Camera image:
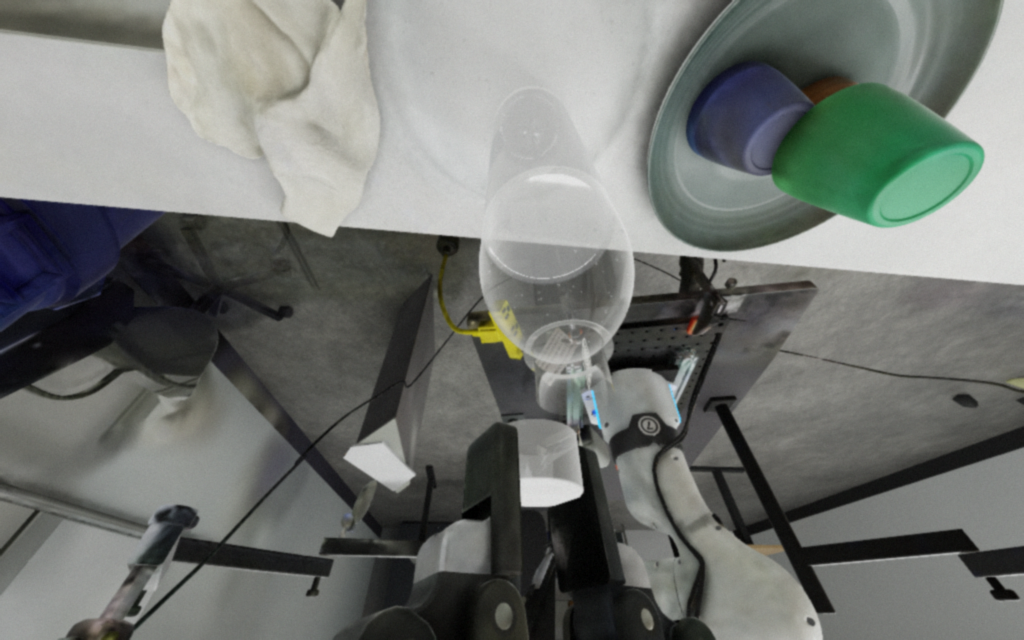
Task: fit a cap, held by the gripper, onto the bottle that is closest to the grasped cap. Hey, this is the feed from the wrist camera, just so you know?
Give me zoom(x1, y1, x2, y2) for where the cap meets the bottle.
zoom(410, 280, 660, 530)
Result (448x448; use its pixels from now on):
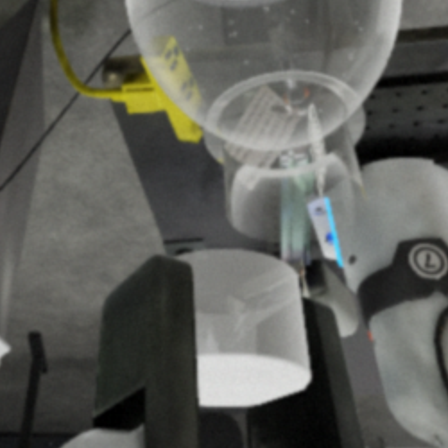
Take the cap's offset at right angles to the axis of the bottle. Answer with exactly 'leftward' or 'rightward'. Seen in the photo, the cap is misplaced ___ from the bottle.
leftward
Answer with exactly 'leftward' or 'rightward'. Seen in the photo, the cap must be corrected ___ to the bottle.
rightward
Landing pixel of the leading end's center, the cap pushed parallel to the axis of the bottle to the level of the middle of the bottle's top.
(215, 178)
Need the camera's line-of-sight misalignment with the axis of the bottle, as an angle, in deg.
53°
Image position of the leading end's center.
(222, 284)
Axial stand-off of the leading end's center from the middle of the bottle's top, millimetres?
24.4 mm
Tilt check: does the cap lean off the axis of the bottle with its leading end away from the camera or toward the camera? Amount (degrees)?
Away, 1°
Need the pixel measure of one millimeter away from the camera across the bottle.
3.0
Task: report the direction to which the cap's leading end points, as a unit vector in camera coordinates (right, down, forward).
[0.02, -0.72, 0.70]
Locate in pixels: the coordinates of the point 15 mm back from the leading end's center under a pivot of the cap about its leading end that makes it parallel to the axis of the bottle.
(227, 367)
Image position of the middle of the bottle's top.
(283, 133)
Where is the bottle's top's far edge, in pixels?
(285, 178)
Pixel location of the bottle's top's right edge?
(366, 125)
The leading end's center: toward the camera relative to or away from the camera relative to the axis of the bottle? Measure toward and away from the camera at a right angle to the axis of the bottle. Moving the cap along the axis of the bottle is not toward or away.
Away
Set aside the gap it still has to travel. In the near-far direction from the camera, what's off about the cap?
It's too far from the camera.
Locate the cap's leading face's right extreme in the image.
(298, 281)
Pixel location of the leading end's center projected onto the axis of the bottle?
(302, 244)
